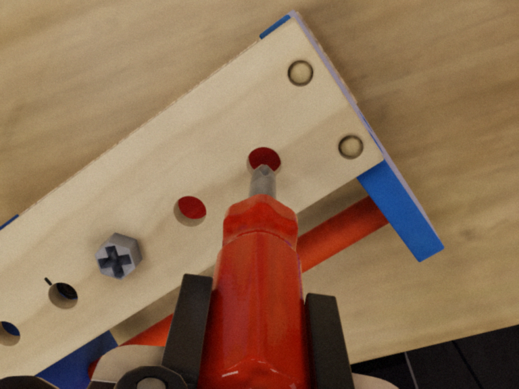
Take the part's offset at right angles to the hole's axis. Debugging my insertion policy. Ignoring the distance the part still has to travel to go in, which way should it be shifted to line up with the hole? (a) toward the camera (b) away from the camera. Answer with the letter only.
b
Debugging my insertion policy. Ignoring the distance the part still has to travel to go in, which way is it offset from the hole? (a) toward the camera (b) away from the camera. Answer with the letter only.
a
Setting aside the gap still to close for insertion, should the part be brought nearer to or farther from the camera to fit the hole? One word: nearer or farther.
farther
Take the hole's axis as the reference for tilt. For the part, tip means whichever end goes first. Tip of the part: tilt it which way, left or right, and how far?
4° to the right
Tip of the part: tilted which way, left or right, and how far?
4° to the left
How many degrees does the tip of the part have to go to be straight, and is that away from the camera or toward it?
4°, away from the camera
